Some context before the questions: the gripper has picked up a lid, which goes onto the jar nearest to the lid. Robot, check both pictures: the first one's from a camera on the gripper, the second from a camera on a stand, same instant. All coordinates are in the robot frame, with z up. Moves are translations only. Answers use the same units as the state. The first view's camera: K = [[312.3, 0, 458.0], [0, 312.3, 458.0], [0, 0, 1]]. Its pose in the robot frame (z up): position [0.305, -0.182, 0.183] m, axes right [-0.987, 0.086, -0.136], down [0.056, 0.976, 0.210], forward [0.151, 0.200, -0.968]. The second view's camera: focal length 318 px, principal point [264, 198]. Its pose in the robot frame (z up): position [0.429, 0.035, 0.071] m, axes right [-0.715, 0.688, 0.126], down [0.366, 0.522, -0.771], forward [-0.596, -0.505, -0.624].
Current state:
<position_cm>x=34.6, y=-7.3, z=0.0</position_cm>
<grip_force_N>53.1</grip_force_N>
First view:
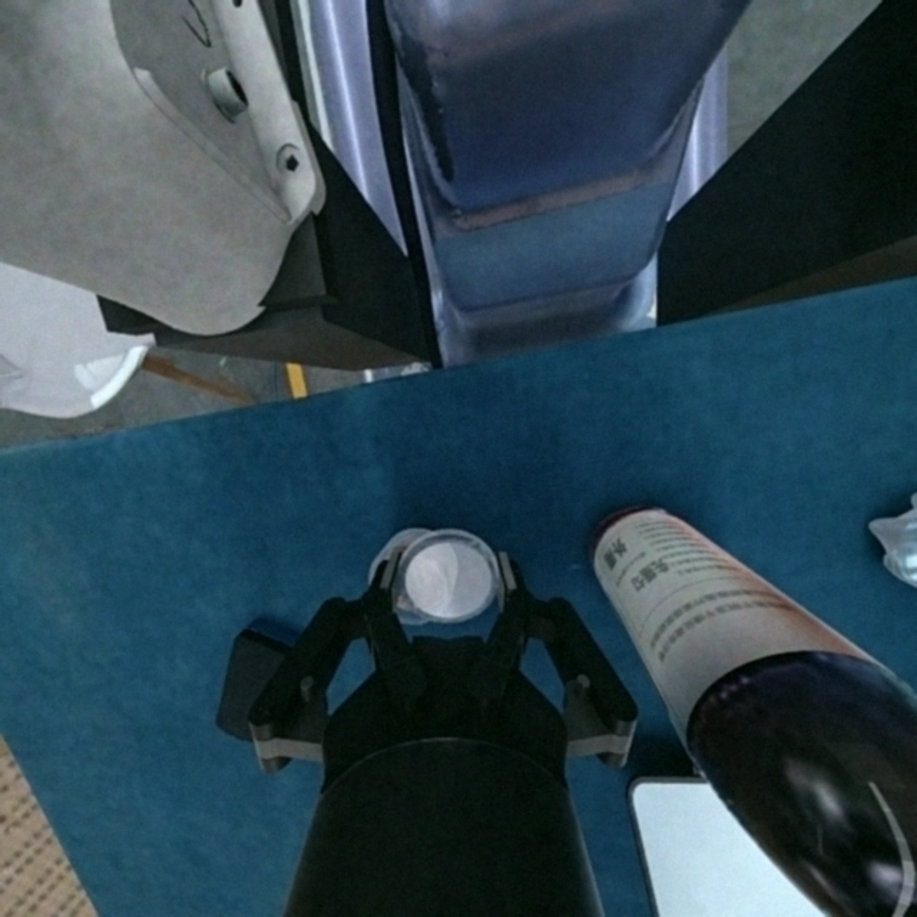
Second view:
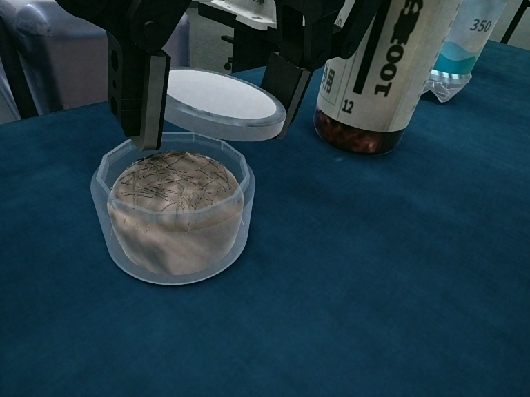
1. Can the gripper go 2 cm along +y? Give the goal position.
x=34.6, y=-5.3, z=0.0
